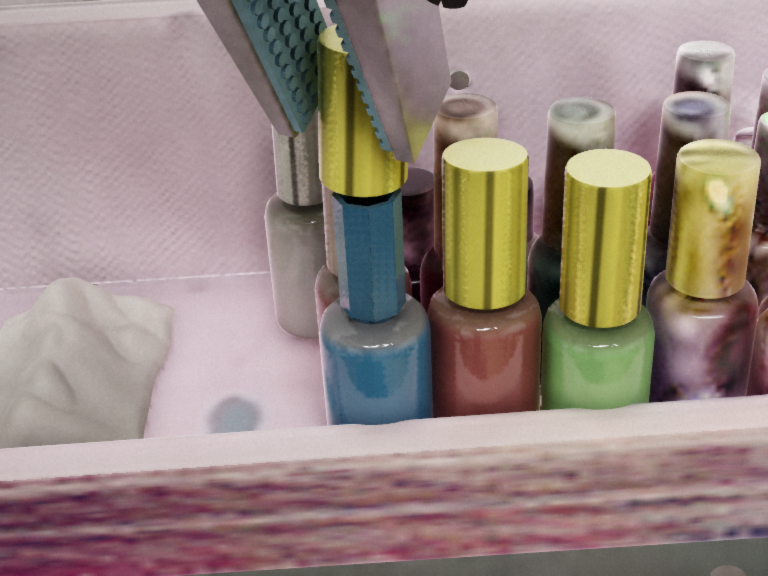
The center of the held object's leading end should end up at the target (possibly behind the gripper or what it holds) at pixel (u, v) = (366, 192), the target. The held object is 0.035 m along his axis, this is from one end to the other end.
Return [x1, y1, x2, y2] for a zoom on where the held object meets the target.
[280, 90, 420, 230]
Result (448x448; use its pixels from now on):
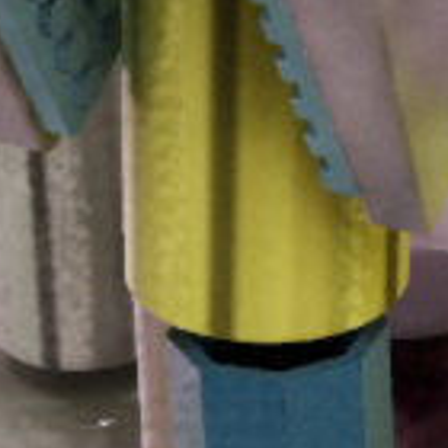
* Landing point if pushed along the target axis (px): (268, 302)
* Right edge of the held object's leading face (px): (407, 276)
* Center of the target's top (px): (276, 328)
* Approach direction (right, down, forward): [0.04, 0.84, 0.54]
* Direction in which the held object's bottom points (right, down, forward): [-0.01, 0.84, 0.55]

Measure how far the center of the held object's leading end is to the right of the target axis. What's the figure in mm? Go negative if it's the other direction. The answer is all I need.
-1
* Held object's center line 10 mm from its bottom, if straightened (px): (259, 155)
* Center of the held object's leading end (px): (266, 277)

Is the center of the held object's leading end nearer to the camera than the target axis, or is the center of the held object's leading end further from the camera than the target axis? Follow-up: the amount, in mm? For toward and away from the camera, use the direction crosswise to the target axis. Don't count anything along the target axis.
4 mm further

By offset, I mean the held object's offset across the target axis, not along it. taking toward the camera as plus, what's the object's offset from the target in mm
-4 mm
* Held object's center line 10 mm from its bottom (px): (267, 155)
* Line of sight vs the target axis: 62°
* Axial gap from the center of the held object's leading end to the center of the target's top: 2 mm

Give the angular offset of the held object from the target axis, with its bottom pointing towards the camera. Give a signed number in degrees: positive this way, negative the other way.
0

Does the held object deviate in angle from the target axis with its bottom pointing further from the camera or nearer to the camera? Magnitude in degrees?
0°
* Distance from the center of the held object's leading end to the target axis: 4 mm
